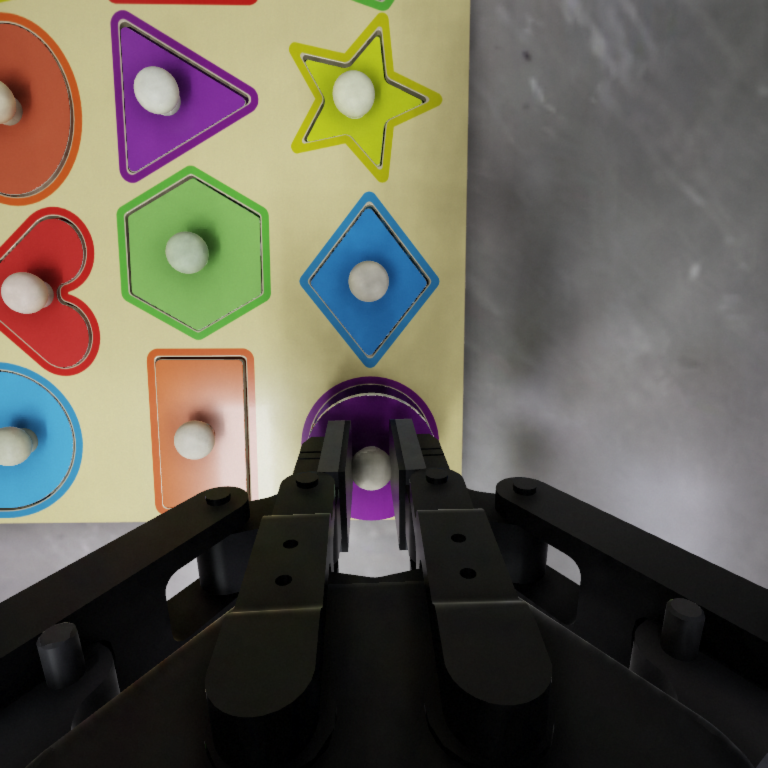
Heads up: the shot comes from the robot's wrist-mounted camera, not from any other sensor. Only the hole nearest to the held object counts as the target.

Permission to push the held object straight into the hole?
Not yet. Swing the held object's back end 5° up in the image, pivoting on its leading end. Then push it straight in.
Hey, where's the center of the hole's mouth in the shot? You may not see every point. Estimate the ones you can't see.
(370, 444)
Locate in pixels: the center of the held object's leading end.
(371, 456)
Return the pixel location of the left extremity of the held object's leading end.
(305, 456)
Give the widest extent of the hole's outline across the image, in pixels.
122 px
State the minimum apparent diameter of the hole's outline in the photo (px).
117 px
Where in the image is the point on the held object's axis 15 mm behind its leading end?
(371, 473)
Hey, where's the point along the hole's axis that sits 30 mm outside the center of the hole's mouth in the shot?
(370, 469)
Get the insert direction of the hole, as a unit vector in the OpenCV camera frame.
[-0.02, -0.12, 0.99]
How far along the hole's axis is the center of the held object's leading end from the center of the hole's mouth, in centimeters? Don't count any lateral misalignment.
Hard to tell when looking along the axis: roughly 0.60 to 2.50 cm. A look from the side would help.
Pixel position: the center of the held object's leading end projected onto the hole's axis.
(370, 457)
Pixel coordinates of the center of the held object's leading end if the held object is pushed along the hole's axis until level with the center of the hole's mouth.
(371, 443)
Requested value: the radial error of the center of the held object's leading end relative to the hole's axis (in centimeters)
0.05 cm
